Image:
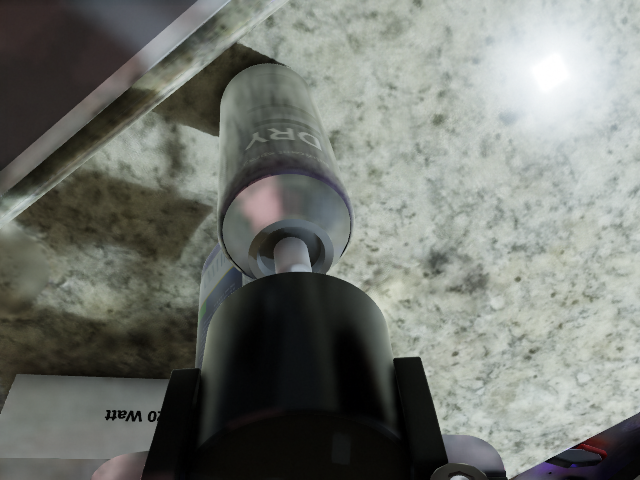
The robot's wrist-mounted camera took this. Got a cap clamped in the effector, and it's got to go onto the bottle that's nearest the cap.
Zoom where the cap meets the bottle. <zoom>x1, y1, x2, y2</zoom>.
<zoom>130, 160, 450, 480</zoom>
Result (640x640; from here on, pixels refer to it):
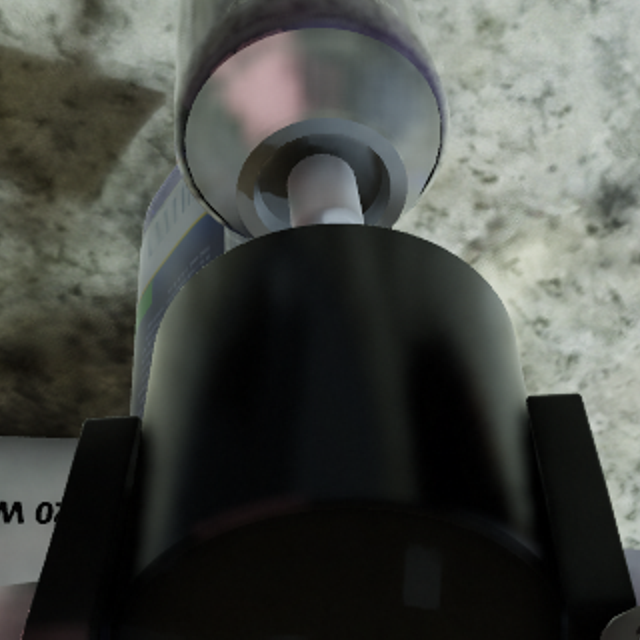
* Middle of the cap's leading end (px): x=336, y=367
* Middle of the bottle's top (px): x=330, y=239
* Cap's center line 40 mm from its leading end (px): x=341, y=609
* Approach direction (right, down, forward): [-0.13, -0.53, 0.84]
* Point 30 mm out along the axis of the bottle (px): x=349, y=361
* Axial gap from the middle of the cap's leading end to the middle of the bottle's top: 31.5 mm
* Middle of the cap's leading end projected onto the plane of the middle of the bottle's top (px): x=317, y=237
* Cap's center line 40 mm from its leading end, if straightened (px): x=369, y=601
